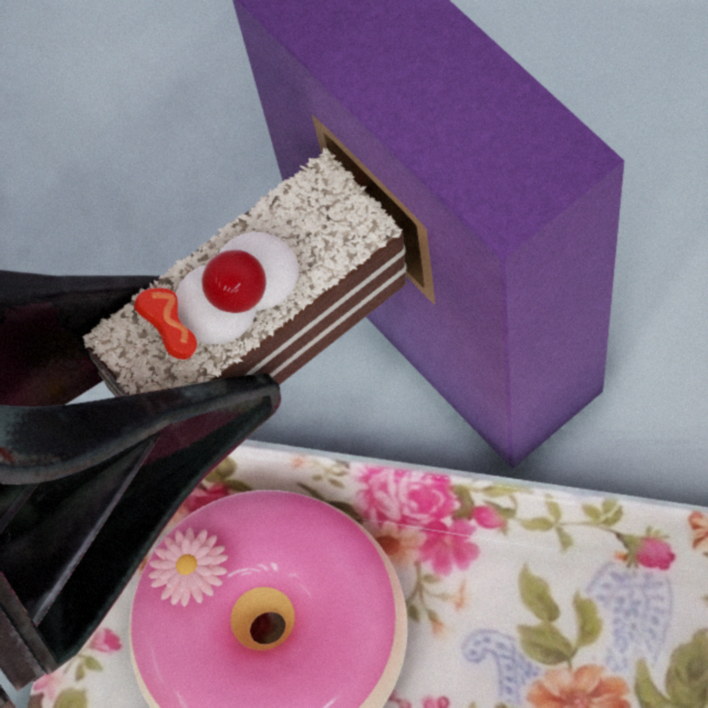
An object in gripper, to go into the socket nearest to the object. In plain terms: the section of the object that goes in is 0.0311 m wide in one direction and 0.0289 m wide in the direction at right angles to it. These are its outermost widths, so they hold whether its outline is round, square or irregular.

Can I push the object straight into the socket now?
No. Roll the object 2.9 degrees counterclockwise, as seen from its back end. Then push it straight in.

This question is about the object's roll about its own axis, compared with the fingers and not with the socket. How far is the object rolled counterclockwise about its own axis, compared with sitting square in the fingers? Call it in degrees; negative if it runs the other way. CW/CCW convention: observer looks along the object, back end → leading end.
-6.5

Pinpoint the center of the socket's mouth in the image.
[375, 212]

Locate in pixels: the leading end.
[369, 214]

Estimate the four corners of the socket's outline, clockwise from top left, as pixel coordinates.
[323, 131], [416, 223], [425, 290], [338, 202]

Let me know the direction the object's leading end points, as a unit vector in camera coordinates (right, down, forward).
[0.77, -0.61, 0.20]

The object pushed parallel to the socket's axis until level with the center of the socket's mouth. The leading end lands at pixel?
[374, 211]
